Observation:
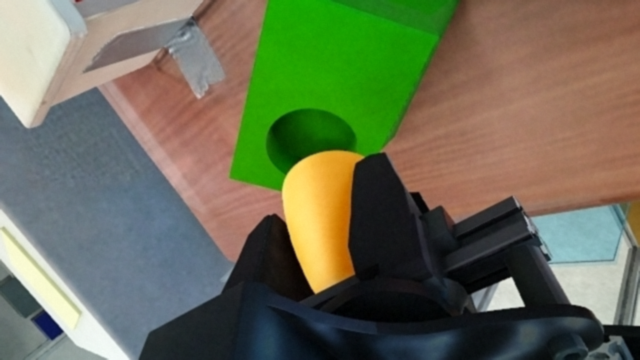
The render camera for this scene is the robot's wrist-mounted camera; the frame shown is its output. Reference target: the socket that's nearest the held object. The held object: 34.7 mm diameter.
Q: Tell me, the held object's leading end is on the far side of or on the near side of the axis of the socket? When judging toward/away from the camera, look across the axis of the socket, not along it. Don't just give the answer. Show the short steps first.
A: Leading end at (333, 189), socket at (311, 147)
Gap along the axis ≈ 27.6 mm
Pushed straight in, it lands at (335, 140)
Its miss has a component of 8.6 px to the near side
Scale that way ≈ 2.05 px/mm
Offset = 8.6 / 2.05 = 4.2 mm
Answer: near side
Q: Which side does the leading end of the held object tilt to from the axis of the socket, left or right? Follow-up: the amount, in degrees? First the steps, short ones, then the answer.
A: Leading end at (333, 189)
30 mm back along its center line: (342, 260)
If it were straight, that would be at (331, 259)
The difference has a component of 10.4 px right
At about 3.48 px/mm, that's 10.4 / 3.48 = 3.0 mm
Its rear end leans asin(3.0 / 30) = 6° that way, so its leading end points left
Answer: left, 6 deg
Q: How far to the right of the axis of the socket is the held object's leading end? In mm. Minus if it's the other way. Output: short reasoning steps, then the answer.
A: Leading end at (333, 189), socket at (311, 147)
Gap along the axis ≈ 27.6 mm
Pushed straight in, it lands at (335, 140)
Its miss has a component of 22.9 px right
Scale that way ≈ 2.56 px/mm
Offset = 22.9 / 2.56 = 8.9 mm
Answer: 8.9
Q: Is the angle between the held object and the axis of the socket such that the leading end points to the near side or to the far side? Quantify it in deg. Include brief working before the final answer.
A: Leading end at (333, 189)
30 mm back along its center line: (342, 260)
If it were straight, that would be at (331, 259)
The difference has a component of 0.3 px to the far side
At about 2.18 px/mm, that's 0.3 / 2.18 = 0.1 mm
Its rear end leans asin(0.1 / 30) = 0° that way
Answer: 0 deg
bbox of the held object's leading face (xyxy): [282, 149, 384, 223]
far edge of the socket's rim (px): (310, 182)
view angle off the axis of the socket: 37 deg
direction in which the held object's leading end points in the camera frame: [-0.06, -0.67, 0.74]
